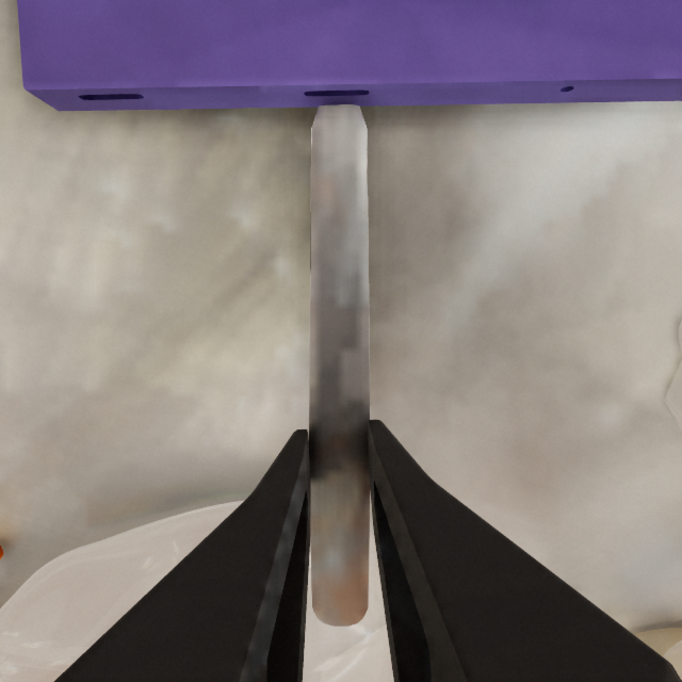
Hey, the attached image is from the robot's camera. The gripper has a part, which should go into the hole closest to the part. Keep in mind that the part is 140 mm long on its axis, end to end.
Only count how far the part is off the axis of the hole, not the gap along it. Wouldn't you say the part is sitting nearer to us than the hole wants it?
No
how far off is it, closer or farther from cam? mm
farther, 3.7 mm
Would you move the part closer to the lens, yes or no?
Yes
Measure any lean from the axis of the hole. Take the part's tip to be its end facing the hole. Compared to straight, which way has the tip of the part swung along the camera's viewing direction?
Toward the camera
